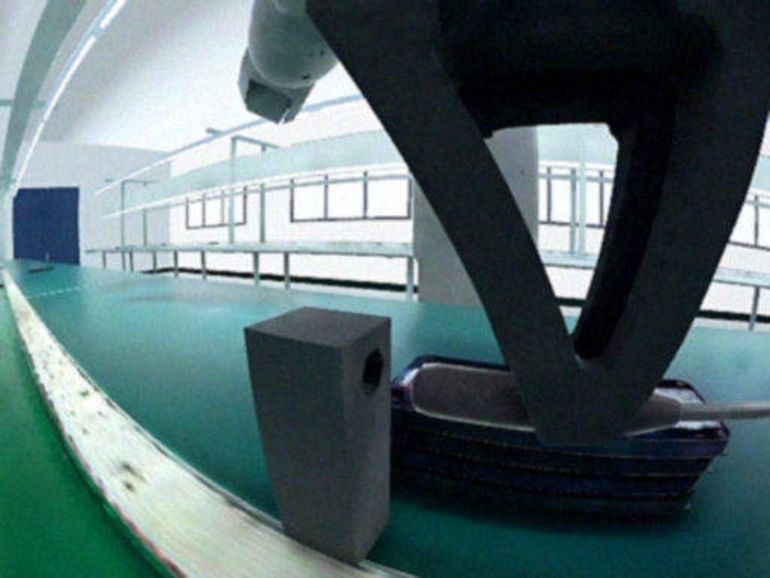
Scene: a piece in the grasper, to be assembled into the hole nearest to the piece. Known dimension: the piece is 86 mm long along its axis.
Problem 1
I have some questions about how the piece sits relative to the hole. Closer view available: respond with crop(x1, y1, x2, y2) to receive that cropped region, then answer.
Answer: crop(290, 200, 570, 480)
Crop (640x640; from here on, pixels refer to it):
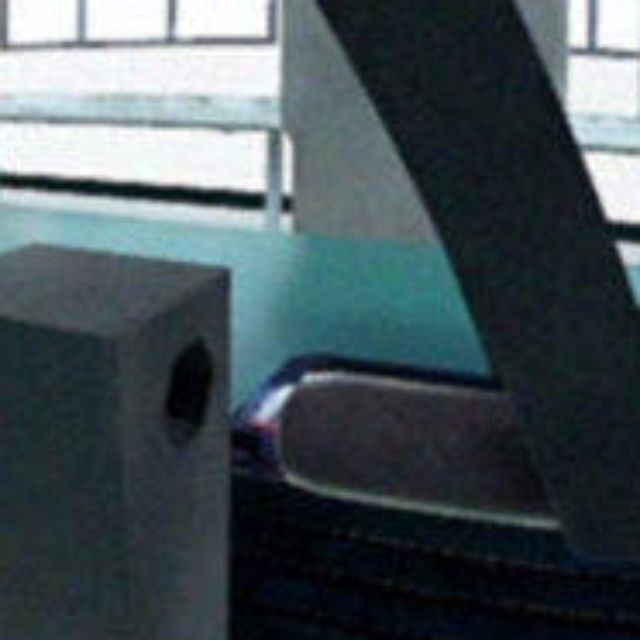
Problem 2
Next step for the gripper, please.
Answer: Move the piece 1.1 mm toward the top of the picture and 7.1 mm further from the camera. Then push it straight in.
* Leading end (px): (286, 425)
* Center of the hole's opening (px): (189, 395)
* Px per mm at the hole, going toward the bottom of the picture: 9.9
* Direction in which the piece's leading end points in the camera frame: [-0.92, -0.08, 0.39]
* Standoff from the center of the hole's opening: 12.5 mm
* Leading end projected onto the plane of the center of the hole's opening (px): (156, 400)
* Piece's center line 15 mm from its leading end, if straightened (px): (460, 454)
